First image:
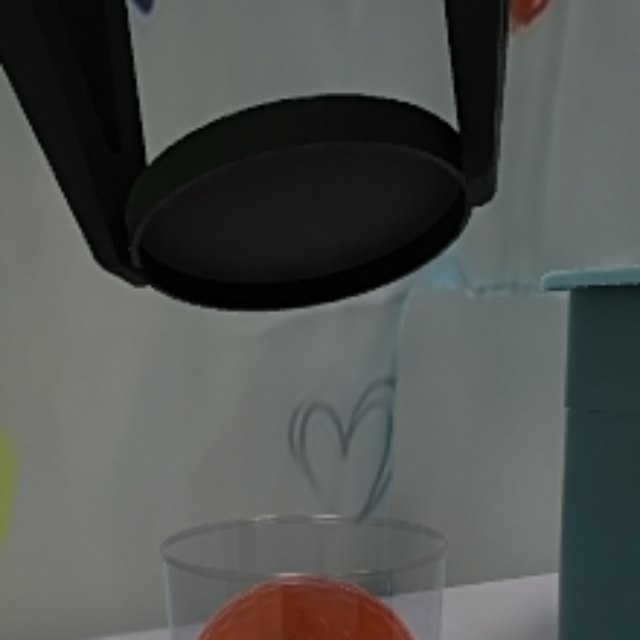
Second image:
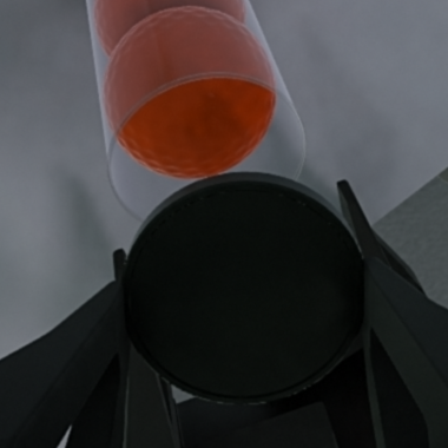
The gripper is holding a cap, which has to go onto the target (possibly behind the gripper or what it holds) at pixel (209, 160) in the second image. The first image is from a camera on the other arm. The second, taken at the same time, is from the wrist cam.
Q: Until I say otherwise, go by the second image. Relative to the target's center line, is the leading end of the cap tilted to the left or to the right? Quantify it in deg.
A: 6.8° right
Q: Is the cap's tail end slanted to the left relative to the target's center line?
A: Yes
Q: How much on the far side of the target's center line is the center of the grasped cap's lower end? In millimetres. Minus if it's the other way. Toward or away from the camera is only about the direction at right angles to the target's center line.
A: 0.2
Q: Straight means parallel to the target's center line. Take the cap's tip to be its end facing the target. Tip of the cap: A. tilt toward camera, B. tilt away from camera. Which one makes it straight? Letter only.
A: A
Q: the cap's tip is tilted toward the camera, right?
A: no
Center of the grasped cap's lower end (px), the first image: (301, 241)
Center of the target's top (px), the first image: (303, 540)
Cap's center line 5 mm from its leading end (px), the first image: (296, 202)
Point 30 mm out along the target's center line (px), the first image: (301, 326)
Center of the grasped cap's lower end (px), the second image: (244, 284)
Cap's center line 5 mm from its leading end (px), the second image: (245, 297)
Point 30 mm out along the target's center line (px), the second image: (234, 248)
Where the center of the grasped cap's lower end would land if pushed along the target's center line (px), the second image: (210, 160)
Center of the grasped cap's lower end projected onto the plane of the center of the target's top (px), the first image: (304, 540)
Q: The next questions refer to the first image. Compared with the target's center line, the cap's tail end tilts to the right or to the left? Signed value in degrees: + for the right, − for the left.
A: -6.3
